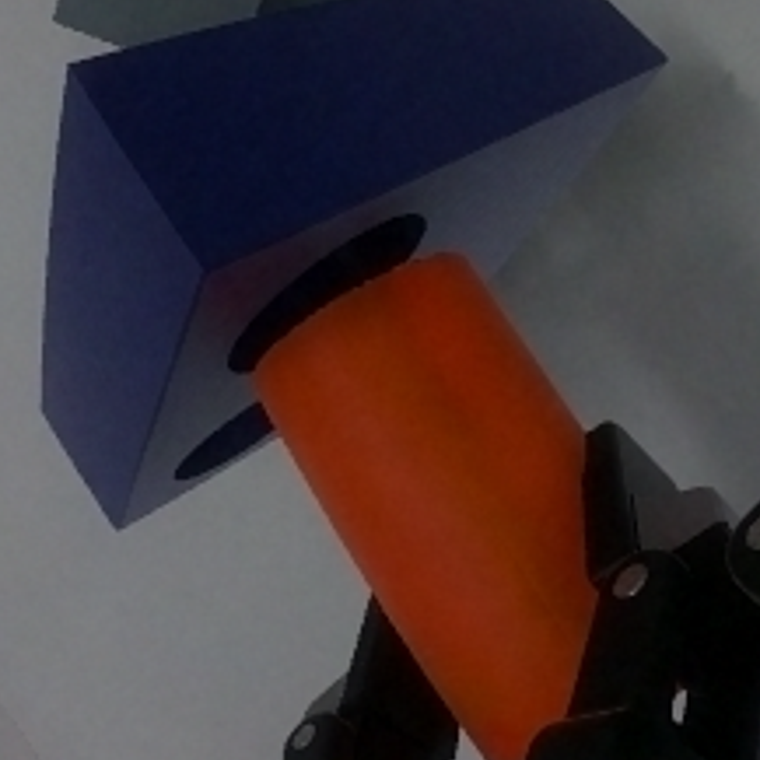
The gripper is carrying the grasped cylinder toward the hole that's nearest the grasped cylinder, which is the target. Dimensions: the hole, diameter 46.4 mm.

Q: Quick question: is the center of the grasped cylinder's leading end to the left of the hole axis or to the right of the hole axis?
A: right

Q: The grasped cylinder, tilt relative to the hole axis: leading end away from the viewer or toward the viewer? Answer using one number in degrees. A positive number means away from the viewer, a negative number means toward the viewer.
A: +3

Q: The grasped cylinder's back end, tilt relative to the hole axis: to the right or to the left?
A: left
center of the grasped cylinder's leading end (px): (361, 324)
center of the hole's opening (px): (330, 297)
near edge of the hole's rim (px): (307, 269)
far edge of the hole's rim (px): (347, 318)
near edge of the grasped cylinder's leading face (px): (340, 294)

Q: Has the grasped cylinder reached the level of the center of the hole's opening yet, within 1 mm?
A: no
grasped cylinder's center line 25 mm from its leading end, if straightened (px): (450, 431)
